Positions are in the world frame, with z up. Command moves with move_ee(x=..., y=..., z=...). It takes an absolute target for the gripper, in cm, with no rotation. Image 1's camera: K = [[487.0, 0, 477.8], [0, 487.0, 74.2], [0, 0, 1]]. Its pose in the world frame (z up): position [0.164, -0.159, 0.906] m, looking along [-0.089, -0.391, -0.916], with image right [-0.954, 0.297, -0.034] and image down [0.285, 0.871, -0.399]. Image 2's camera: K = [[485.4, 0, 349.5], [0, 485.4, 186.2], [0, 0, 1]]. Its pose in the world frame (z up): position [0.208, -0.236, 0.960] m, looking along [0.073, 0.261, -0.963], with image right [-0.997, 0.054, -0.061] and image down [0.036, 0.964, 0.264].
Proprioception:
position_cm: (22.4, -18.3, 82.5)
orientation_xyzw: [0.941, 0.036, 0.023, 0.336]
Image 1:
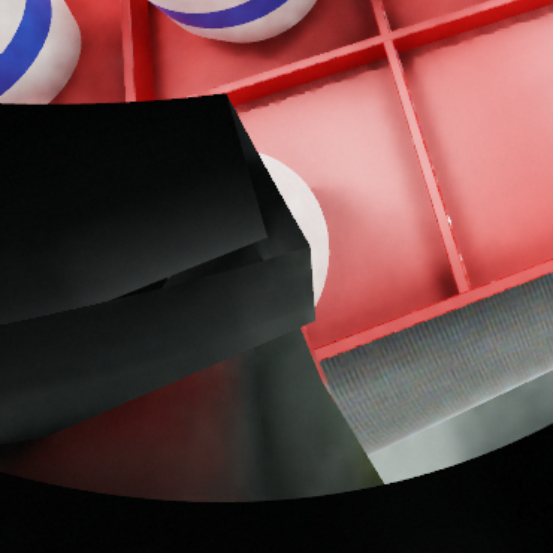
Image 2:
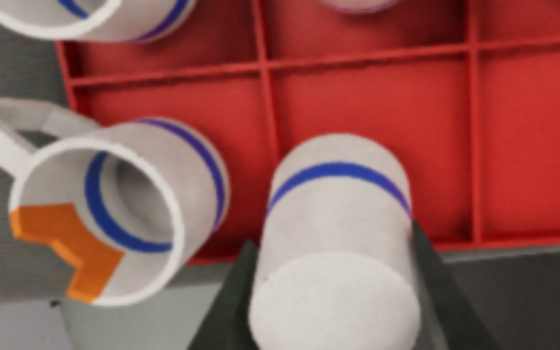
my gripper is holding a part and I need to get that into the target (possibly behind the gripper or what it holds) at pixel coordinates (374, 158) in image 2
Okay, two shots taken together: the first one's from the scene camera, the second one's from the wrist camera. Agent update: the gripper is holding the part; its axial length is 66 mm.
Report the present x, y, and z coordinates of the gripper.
(22.4, -18.3, 82.5)
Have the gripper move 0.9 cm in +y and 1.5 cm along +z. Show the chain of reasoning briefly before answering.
Now at (22.4, -18.3, 82.5)
Move by (0.0, 0.9, 1.5)
x: 22.4 + 0.0 = 22.4
y: -18.3 + 0.9 = -17.4
z: 82.5 + 1.5 = 84.0
Answer: move_ee(x=22.4, y=-17.4, z=84.0)
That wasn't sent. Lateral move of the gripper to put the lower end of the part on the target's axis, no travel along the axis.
move_ee(x=21.1, y=-19.5, z=82.5)
